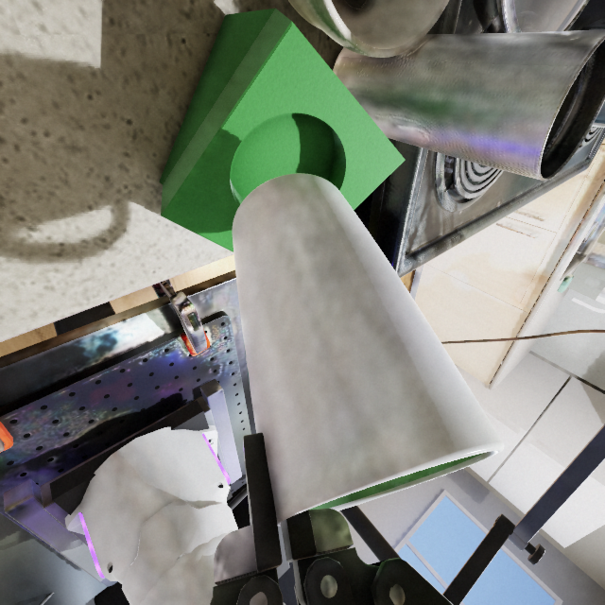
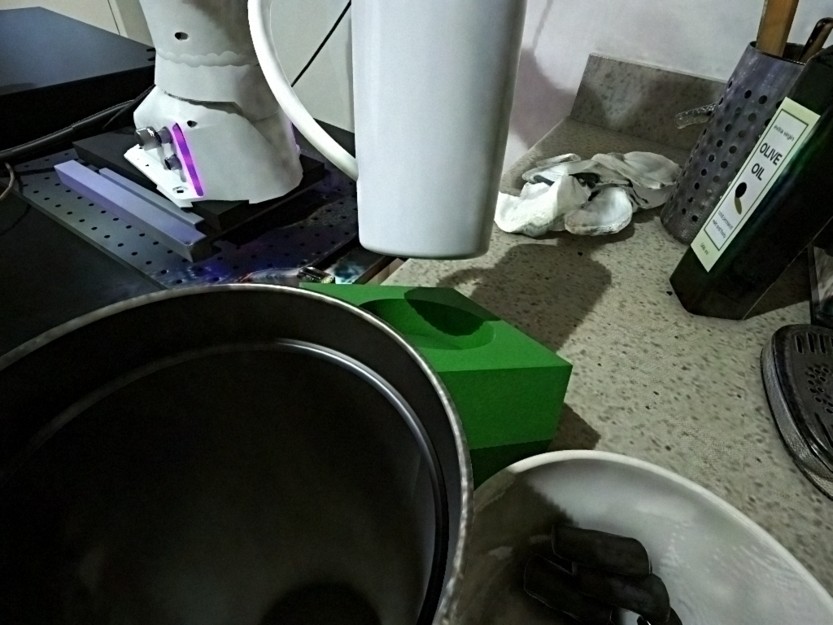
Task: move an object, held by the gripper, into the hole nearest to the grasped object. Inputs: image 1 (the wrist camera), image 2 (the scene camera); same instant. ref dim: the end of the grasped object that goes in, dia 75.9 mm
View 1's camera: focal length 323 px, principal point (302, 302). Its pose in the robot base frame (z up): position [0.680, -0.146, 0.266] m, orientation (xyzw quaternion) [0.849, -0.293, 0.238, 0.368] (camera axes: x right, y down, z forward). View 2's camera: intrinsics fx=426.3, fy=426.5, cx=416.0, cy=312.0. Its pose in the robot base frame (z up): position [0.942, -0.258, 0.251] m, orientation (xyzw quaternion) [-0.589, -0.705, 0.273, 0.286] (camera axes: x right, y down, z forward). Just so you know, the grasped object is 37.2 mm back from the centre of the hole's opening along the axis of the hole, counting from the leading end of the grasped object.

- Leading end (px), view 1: (289, 224)
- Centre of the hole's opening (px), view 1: (289, 178)
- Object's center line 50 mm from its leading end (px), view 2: (430, 154)
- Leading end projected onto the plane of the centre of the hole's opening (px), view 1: (277, 193)
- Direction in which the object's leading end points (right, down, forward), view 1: [-0.26, -0.78, 0.57]
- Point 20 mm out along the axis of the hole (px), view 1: (296, 193)
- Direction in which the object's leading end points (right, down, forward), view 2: [-0.06, 0.96, 0.29]
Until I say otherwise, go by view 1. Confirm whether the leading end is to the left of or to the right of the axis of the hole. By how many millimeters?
Left, 11.5 mm
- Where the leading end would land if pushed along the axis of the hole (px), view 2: (414, 312)
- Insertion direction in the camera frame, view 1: [-0.24, -0.73, 0.64]
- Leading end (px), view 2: (423, 249)
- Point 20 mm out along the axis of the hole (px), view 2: (429, 285)
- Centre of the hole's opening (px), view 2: (424, 320)
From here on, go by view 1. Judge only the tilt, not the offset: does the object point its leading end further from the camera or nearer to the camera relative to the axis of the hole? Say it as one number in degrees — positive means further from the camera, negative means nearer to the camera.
-4
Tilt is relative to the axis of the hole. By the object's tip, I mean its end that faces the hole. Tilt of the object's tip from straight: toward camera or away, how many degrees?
Toward, 4°
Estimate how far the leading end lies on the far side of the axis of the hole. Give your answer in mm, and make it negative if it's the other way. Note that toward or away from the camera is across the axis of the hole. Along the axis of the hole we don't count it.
+6.8
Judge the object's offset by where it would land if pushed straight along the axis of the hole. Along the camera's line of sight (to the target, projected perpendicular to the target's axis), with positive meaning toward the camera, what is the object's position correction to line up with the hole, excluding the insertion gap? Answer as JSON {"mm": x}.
{"mm": 6.8}
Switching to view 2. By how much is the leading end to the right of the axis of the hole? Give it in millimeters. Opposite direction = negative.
-6.0
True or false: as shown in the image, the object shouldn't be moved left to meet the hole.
True
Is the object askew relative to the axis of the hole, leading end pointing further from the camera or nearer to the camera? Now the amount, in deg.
Nearer, 1 degree
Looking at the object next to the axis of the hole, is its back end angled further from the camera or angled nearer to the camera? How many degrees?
Further, 1 degree
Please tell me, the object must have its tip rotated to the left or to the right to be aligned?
To the left.
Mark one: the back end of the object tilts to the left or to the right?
left
